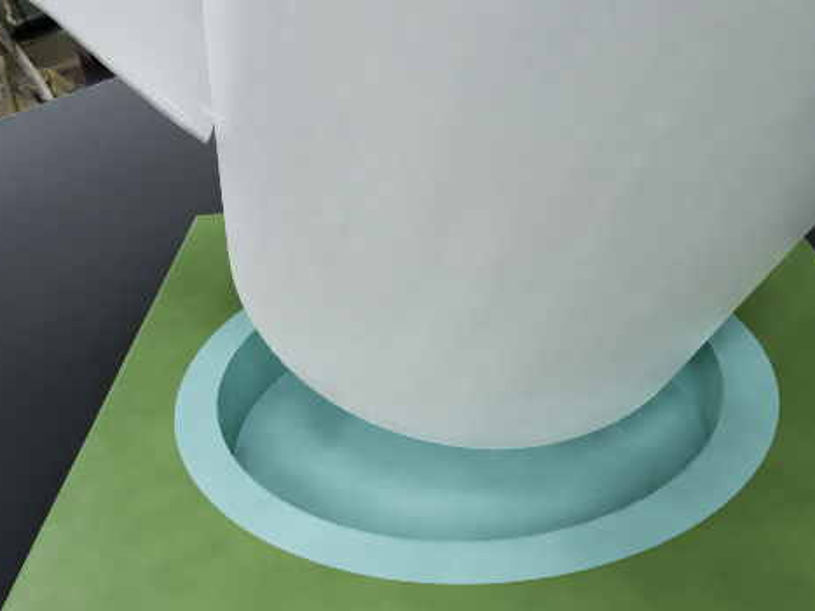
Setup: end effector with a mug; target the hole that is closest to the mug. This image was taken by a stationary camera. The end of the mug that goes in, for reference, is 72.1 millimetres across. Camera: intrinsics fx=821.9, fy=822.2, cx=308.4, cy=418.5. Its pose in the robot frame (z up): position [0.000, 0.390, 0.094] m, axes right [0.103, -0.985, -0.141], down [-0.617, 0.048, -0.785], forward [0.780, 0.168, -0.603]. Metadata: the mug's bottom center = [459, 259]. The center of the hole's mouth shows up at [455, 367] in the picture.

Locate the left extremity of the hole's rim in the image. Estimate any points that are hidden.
[221, 378]
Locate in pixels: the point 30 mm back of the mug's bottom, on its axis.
[512, 93]
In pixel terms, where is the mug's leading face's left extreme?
[234, 239]
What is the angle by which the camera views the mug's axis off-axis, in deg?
44°
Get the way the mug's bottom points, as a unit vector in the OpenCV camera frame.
[-0.06, 0.52, 0.85]
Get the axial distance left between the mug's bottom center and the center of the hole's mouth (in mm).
15.5 mm
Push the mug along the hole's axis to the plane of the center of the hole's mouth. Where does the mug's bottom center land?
[462, 344]
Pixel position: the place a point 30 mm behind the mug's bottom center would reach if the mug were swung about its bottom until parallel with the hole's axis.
[452, 55]
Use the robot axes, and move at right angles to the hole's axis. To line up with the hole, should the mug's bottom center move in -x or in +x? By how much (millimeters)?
-x, 6.7 mm
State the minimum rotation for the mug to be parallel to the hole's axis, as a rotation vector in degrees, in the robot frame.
[-13, 20, 0]
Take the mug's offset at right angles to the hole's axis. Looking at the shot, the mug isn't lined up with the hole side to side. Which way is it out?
Right
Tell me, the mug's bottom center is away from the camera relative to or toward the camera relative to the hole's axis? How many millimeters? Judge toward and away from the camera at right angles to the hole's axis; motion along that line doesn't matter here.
away, 6.7 mm
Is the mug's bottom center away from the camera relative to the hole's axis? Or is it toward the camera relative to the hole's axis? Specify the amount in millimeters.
away, 6.7 mm
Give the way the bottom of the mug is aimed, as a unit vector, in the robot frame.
[0.34, 0.23, -0.91]
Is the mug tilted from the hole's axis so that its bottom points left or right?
left
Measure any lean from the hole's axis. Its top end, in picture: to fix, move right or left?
left
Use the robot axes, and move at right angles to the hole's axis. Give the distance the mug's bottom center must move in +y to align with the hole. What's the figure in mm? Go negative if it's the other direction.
1.4
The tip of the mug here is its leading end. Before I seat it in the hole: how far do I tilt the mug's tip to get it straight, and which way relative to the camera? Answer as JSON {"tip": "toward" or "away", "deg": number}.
{"tip": "toward", "deg": 20}
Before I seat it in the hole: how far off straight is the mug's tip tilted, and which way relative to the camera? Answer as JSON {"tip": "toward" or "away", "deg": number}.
{"tip": "away", "deg": 20}
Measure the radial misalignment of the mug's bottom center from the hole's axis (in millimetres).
6.8 mm
